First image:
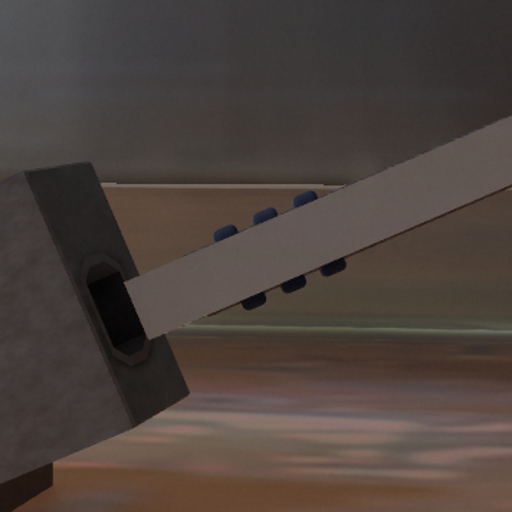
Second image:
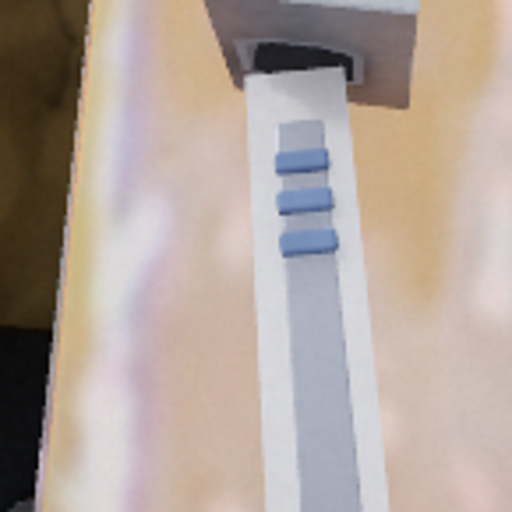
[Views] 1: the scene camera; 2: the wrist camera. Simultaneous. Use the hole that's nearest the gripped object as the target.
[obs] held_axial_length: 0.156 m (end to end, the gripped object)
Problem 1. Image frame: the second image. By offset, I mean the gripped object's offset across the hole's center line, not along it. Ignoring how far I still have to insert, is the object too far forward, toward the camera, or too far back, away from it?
It's too far back.
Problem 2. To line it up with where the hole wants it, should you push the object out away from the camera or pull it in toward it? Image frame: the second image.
Pull in
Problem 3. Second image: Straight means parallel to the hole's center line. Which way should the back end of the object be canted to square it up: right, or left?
It should be canted left.
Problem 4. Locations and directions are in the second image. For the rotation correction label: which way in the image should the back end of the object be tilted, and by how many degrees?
Left, 14°
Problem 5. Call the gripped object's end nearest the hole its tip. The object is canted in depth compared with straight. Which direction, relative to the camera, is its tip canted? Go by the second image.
Away from the camera
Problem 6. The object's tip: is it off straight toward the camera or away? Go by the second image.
Away, by 2°.
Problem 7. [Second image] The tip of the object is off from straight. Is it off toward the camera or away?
away
